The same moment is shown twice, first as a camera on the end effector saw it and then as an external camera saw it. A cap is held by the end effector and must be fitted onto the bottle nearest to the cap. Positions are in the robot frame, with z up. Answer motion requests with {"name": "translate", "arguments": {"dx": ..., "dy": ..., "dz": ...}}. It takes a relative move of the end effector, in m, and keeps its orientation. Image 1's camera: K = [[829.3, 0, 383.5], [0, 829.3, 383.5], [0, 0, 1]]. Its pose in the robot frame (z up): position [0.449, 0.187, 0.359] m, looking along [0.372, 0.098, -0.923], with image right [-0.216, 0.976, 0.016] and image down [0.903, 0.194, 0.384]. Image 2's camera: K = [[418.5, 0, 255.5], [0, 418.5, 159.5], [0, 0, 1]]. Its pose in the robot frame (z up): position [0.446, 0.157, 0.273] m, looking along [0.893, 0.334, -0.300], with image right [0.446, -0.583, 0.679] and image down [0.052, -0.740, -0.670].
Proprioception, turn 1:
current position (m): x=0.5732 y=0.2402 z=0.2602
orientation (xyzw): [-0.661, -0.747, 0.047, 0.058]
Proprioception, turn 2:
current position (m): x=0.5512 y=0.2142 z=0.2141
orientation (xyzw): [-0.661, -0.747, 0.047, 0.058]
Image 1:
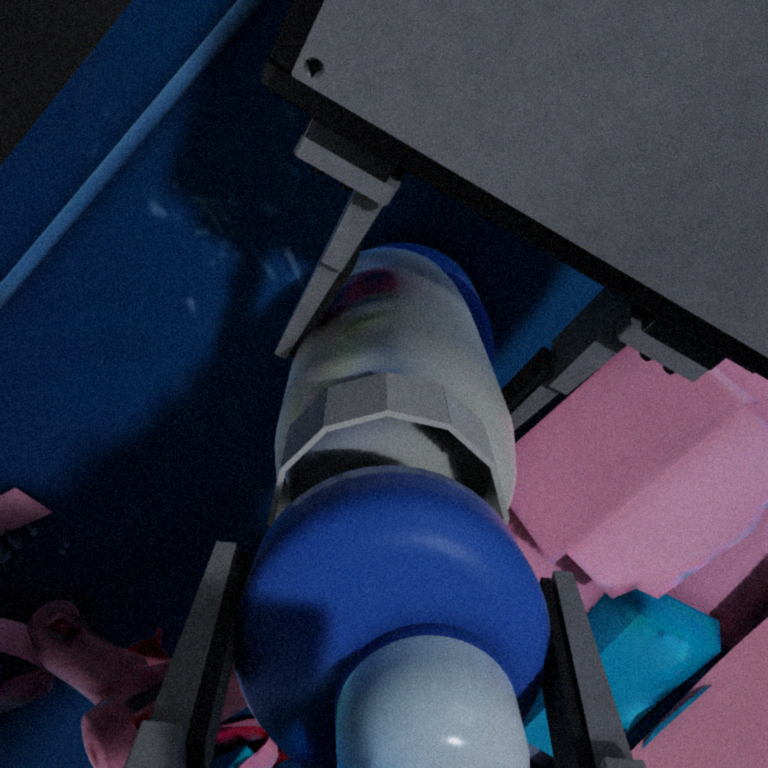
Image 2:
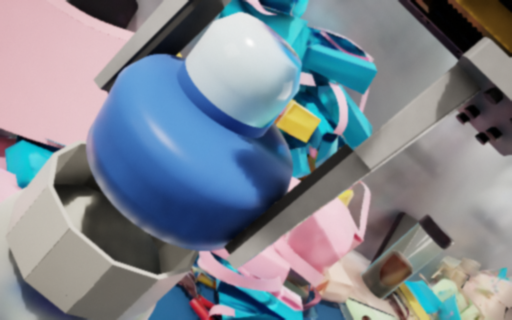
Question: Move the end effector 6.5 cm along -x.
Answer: {"name": "translate", "arguments": {"dx": -0.0650, "dy": 0.0000, "dz": 0.0000}}
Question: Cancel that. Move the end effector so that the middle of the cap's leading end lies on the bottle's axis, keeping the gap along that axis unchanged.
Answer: {"name": "translate", "arguments": {"dx": -0.0111, "dy": -0.0021, "dz": 0.0000}}
